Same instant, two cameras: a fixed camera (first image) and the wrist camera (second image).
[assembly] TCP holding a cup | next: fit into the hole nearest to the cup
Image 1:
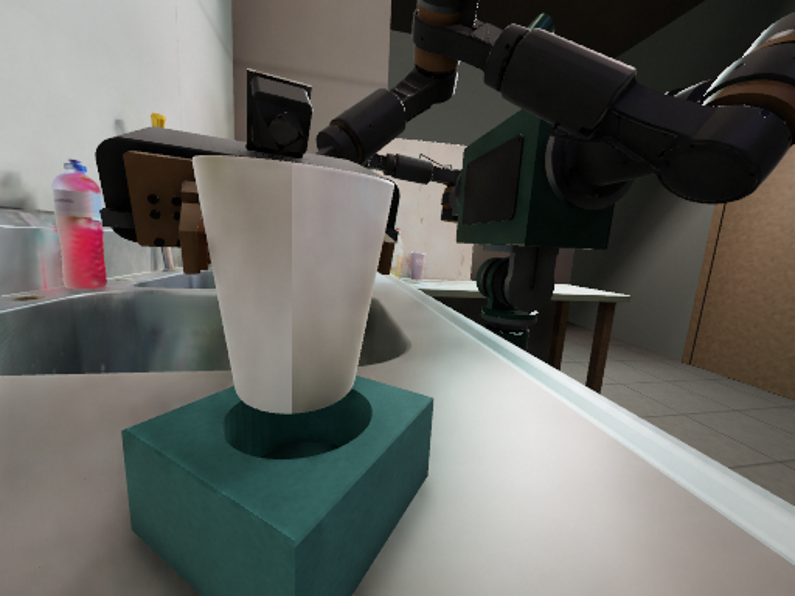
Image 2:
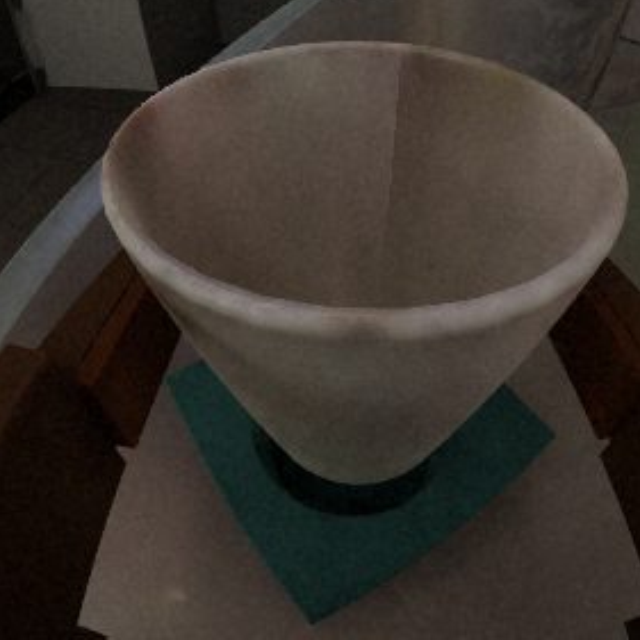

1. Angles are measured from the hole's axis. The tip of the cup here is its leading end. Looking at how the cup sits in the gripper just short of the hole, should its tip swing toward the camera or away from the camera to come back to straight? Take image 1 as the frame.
Its tip should swing 6° toward the camera.
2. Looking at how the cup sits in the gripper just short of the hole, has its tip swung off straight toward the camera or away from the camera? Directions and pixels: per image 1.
Its tip has swung 6° away from the camera.
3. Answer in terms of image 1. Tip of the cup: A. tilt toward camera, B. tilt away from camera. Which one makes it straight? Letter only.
A
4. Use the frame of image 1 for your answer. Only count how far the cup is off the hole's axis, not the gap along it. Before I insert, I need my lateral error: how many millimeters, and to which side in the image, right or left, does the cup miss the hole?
1.5 mm, left
